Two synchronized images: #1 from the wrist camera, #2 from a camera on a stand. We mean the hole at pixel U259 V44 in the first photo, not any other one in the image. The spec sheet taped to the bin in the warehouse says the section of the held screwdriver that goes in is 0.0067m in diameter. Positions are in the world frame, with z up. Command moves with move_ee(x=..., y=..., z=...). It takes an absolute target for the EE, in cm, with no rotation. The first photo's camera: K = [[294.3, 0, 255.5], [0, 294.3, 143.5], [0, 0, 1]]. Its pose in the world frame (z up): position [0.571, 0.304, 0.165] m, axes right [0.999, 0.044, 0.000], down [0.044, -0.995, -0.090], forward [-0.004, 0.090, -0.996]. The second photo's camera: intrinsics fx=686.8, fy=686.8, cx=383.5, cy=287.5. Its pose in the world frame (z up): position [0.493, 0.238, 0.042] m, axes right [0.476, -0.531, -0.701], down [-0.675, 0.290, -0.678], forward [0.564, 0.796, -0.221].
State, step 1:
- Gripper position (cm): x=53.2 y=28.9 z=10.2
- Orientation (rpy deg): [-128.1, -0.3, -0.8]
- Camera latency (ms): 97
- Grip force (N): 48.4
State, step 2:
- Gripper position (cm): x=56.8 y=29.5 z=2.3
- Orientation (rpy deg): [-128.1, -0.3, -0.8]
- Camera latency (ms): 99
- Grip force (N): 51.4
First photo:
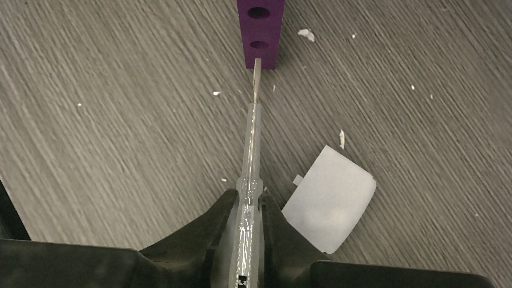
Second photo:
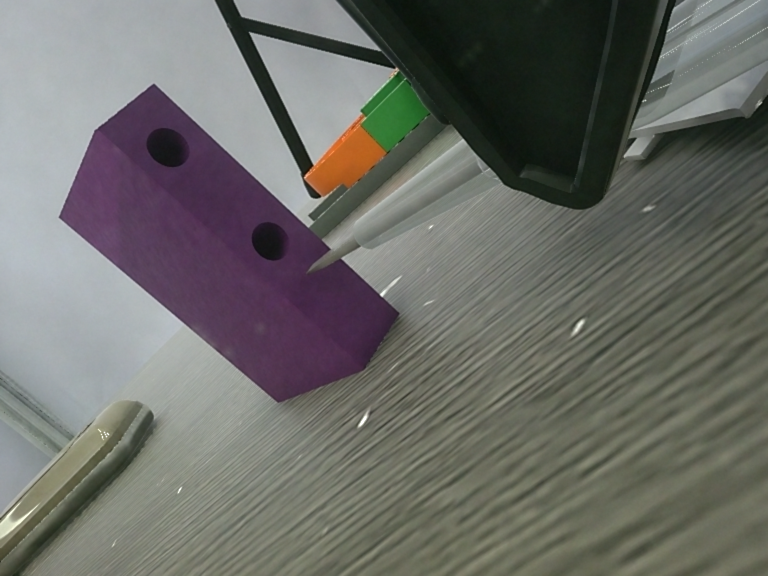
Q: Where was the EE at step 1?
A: x=53.2 y=28.9 z=10.2
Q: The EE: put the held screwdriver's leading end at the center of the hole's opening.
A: move_ee(x=56.8, y=29.8, z=3.3)
